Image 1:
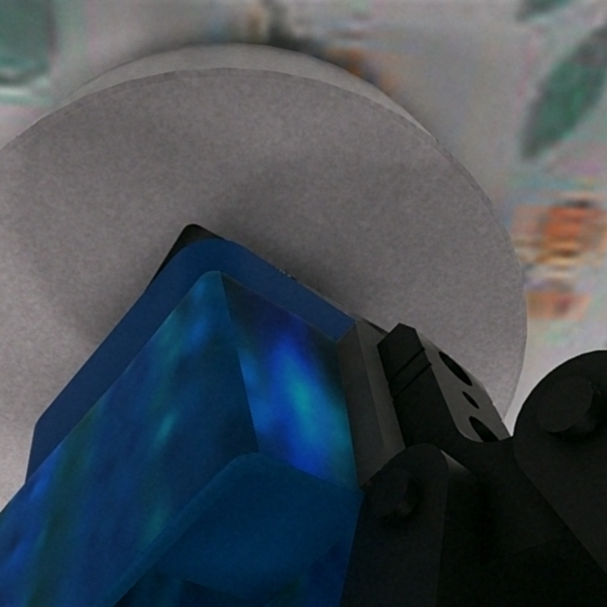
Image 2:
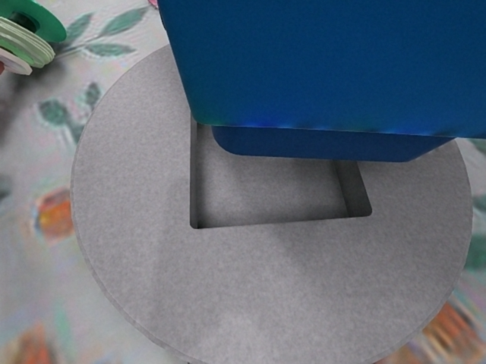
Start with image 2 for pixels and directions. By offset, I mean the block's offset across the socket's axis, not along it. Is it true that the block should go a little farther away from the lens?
No
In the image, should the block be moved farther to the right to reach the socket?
No
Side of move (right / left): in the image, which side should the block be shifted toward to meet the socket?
Left
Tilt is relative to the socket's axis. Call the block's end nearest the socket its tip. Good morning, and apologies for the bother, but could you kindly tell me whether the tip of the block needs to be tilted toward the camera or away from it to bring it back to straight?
Toward
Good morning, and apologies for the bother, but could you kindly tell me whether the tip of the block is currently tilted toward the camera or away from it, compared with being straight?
Away
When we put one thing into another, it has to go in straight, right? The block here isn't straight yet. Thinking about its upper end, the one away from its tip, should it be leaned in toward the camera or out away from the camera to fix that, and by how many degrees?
Out away from the camera, 9 degrees.
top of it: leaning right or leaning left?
right
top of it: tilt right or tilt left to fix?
left
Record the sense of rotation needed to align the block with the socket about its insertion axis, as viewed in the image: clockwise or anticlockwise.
anticlockwise
